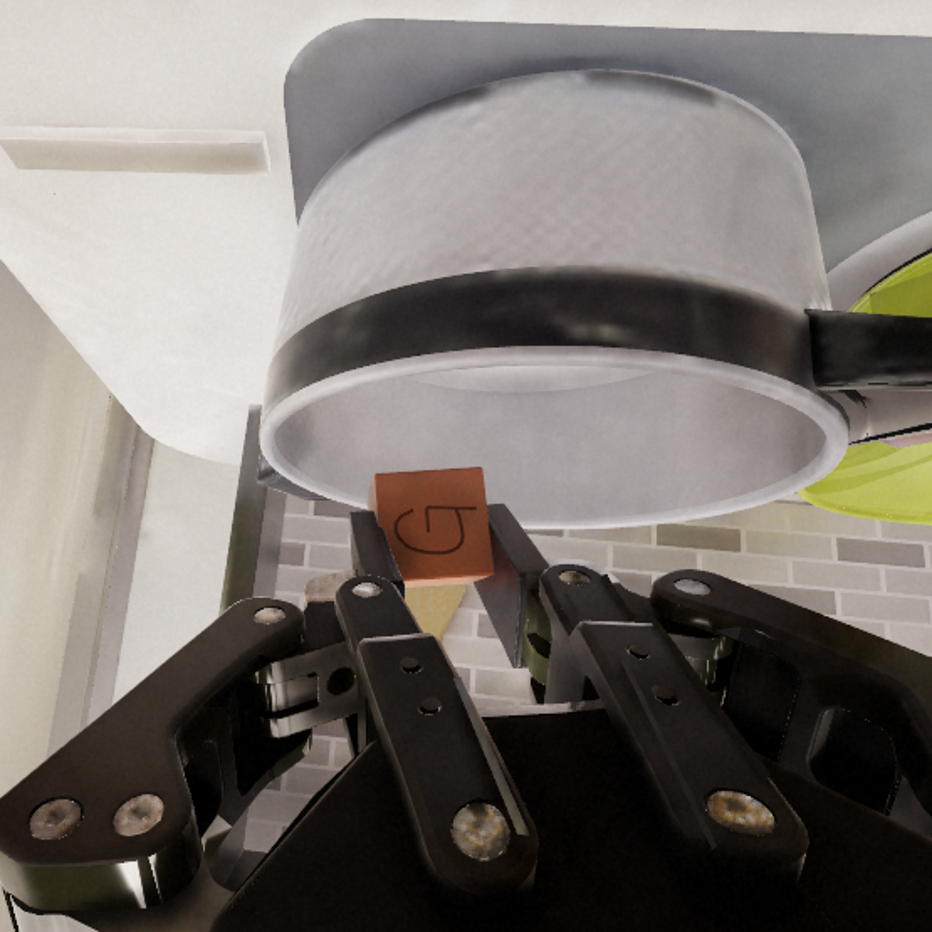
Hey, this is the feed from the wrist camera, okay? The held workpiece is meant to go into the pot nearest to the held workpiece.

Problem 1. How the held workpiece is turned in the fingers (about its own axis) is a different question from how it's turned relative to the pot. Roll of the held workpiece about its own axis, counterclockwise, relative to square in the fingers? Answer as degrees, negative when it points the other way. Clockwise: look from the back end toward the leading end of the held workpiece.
0
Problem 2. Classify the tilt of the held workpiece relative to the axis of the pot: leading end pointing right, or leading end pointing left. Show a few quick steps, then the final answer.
Leading end at [420, 481]
20 mm back along its center line: [428, 563]
If it were straight, that would be at [415, 563]
The difference has a component of 12.9 px right
At about 4.3 px/mm, that's 12.9 / 4.3 = 3.0 mm
Its back end leans asin(3.0 / 20) = 9° that way, so its leading end points left
So: Left
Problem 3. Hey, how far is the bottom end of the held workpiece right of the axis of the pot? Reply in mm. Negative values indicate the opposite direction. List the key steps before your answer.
Leading end at [420, 481], pot at [519, 473]
Gap along the axis ≈ 3.4 mm
Pushed straight in, it lands at [421, 467]
Its miss has a component of 98.0 px left
Scale that way ≈ 4.27 px/mm
Offset = 98.0 / 4.27 = 23.0 mm
So: -23.0
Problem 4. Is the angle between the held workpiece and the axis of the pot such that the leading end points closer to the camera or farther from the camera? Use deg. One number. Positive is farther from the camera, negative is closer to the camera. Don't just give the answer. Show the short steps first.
If it were straight, the held workpiece would be seen about 74° from end-on
It's seen about 78° from end-on
Its back end leans 78 - 74 = 4° farther from the camera, so its leading end points closer to the camera
So: -4
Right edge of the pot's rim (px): [801, 484]
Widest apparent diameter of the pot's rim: 555 px
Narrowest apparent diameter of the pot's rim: 161 px
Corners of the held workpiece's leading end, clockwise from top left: [374, 472], [483, 465], [460, 488], [365, 494]
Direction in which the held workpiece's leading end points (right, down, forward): [-0.06, -0.98, 0.19]
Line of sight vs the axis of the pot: 73°
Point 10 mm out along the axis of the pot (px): [517, 514]
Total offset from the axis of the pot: 23.1 mm
